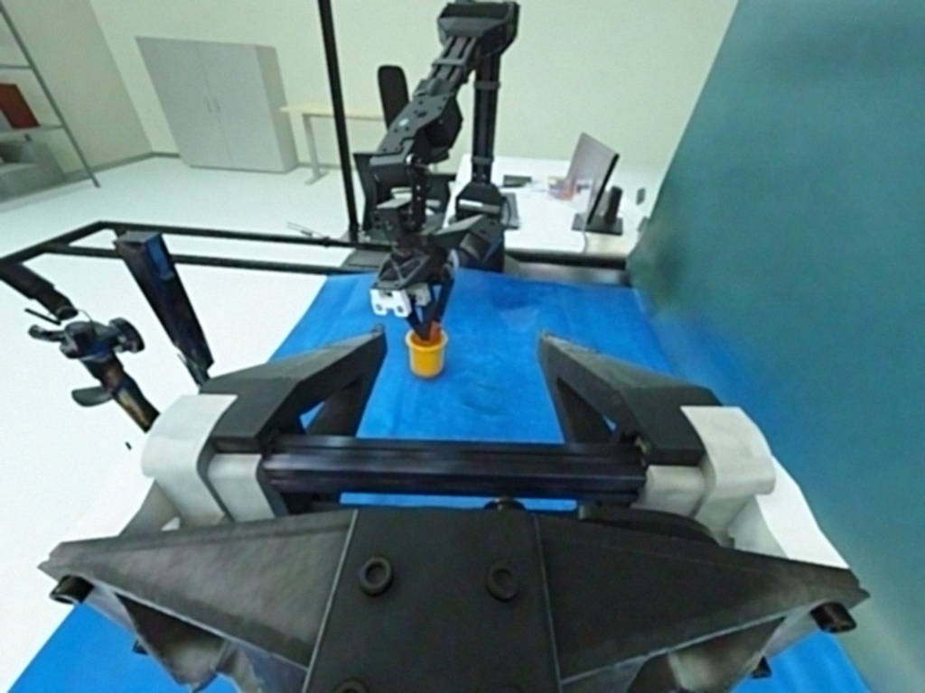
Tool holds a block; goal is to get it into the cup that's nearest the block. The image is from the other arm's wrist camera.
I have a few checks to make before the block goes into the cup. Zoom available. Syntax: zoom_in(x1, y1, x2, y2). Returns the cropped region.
zoom_in(390, 280, 490, 380)
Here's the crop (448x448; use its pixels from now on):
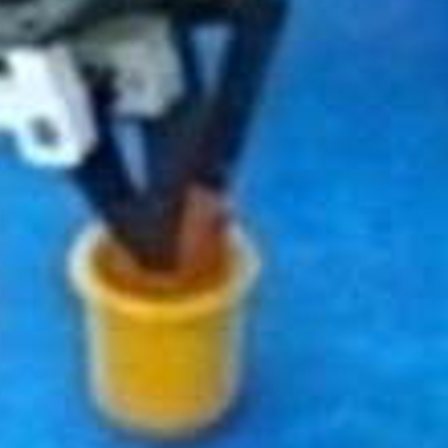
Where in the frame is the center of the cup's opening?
[165, 258]
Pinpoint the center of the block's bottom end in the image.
[174, 267]
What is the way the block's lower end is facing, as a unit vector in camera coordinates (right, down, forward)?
[-0.12, 0.79, 0.60]
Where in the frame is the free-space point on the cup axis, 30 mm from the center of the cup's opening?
[164, 183]
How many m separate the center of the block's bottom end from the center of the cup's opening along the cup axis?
0.0012 m
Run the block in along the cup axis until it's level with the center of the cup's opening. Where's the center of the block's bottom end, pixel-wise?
[174, 270]
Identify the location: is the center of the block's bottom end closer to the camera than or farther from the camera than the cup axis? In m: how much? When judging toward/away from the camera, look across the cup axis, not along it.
Hard to tell from this view: probably between 0.0110 m closer and 0.0010 m closer. I'd look again from closer, or from another side.
